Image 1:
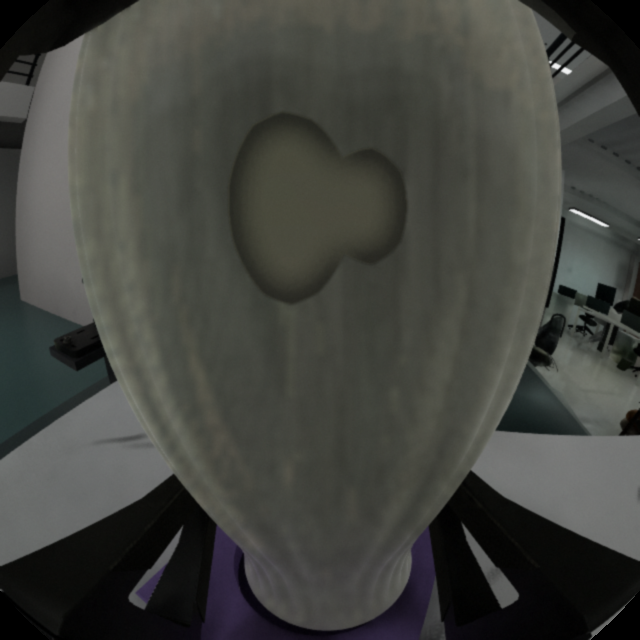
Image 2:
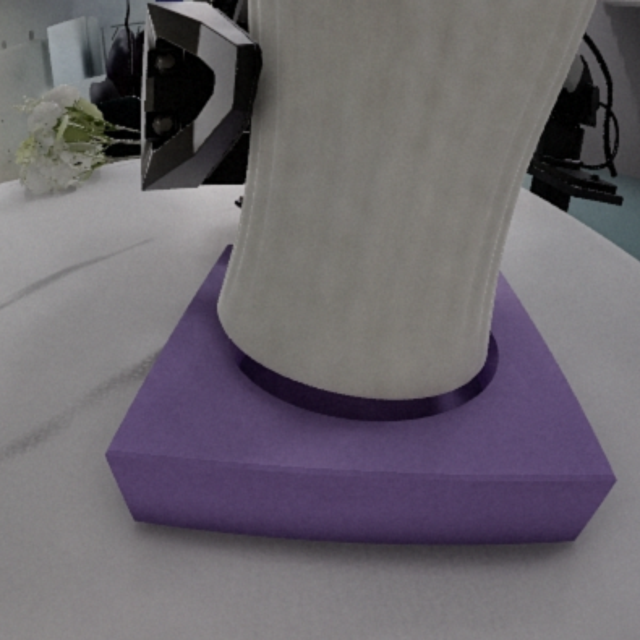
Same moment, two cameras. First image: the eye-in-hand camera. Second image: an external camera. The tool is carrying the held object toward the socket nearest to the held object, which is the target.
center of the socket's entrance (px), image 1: (318, 560)
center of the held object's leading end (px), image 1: (327, 556)
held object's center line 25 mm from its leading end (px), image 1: (327, 533)
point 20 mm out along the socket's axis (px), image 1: (322, 544)
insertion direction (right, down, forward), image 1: [-0.09, 0.94, 0.33]
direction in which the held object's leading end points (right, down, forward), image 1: [0.03, 0.95, 0.32]
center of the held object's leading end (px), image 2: (354, 316)
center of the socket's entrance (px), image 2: (365, 328)
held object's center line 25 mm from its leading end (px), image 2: (371, 235)
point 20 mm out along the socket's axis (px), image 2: (370, 267)
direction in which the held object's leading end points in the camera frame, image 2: [-0.14, 0.80, 0.59]
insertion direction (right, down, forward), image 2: [-0.02, 0.78, 0.63]
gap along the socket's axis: 4.9 mm
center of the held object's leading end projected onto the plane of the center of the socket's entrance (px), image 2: (353, 331)
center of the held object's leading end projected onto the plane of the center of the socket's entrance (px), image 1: (326, 560)
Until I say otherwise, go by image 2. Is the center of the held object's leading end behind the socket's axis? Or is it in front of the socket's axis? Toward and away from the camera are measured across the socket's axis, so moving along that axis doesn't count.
in front
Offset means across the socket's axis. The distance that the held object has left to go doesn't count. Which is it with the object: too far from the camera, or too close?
Too close to the camera, 2.1 mm.
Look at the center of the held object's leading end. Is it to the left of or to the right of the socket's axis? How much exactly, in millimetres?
3.3 mm left
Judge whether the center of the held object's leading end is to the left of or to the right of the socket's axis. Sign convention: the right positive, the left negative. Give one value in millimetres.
-3.3
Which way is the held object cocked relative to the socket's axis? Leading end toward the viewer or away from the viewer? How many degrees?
3° toward
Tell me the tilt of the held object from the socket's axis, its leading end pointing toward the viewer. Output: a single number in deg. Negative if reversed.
3
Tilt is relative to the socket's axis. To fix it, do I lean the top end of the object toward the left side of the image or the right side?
Left side
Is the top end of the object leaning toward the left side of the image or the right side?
Right side
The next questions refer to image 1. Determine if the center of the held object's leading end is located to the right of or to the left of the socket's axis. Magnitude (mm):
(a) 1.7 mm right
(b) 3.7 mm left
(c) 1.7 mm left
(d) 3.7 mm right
d
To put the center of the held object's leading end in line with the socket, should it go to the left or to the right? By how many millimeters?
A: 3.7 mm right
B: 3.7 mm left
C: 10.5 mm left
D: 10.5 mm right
B
